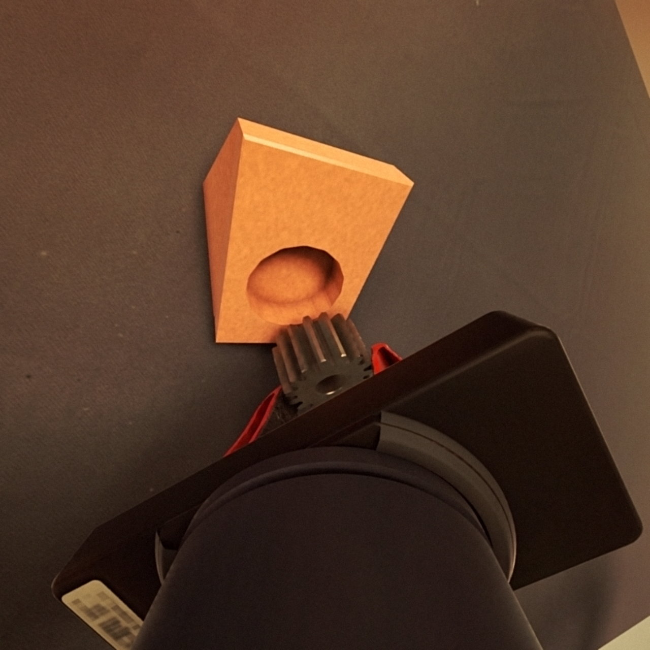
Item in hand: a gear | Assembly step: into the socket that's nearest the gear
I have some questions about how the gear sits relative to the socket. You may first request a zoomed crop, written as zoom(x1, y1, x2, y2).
zoom(180, 200, 450, 470)
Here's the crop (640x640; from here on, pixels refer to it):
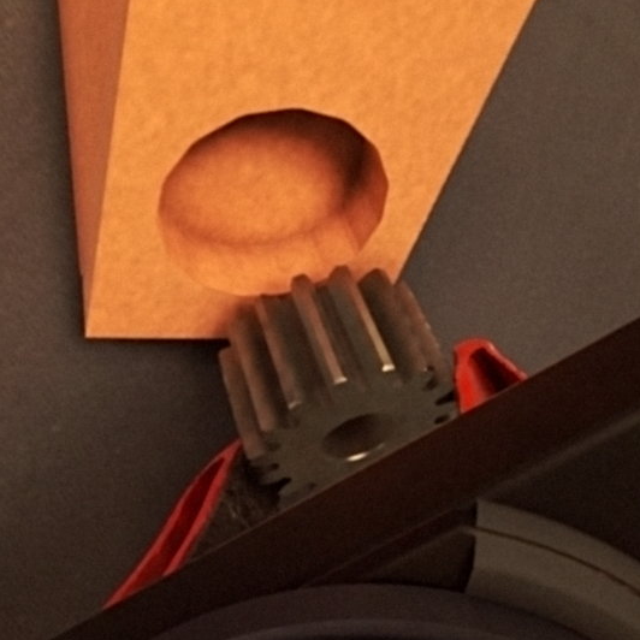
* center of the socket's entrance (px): (276, 212)
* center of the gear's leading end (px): (319, 336)
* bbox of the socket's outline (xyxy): [157, 108, 387, 294]
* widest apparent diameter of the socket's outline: 235 px
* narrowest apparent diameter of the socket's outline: 181 px
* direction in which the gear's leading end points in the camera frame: [-0.32, -0.72, 0.62]
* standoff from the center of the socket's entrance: 7 mm
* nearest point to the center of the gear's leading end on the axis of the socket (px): (284, 237)
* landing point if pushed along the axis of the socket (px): (311, 312)

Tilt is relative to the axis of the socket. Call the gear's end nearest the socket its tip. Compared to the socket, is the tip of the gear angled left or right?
Left.

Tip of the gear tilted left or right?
Left

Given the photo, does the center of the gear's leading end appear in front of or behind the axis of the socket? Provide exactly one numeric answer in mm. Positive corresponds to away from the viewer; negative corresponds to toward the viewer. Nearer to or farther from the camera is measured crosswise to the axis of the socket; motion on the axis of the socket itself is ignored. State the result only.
30

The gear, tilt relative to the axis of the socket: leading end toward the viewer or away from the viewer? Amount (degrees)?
toward, 3°
